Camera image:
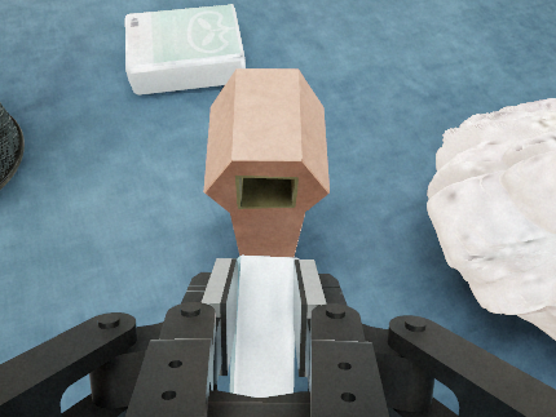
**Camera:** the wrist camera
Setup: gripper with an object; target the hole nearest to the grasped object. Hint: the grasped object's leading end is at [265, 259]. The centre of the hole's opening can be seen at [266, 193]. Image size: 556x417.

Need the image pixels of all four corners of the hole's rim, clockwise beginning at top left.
[238, 177], [295, 178], [292, 207], [241, 207]
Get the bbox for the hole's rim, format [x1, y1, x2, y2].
[238, 177, 295, 207]
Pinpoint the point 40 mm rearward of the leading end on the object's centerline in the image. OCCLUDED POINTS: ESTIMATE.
[264, 377]
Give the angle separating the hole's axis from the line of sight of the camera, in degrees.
56.8°
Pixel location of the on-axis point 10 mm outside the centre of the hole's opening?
[266, 216]
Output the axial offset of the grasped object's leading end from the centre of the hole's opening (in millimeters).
27.9 mm
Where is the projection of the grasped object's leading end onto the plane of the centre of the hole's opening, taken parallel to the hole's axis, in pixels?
[265, 193]
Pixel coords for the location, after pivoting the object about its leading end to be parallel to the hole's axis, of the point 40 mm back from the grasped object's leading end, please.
[264, 375]
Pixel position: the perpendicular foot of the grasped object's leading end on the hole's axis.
[266, 259]
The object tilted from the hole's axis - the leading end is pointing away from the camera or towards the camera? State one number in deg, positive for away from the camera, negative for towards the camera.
-10.5
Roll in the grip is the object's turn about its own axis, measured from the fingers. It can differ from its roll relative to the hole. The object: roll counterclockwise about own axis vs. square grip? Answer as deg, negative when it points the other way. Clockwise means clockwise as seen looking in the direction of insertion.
-10.9
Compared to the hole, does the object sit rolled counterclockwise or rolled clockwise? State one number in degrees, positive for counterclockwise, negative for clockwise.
-10.7
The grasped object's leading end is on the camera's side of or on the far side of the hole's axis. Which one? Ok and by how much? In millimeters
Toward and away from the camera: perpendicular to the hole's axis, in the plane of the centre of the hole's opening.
Camera's side, 0.2 mm
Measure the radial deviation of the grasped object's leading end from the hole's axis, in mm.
0.4 mm
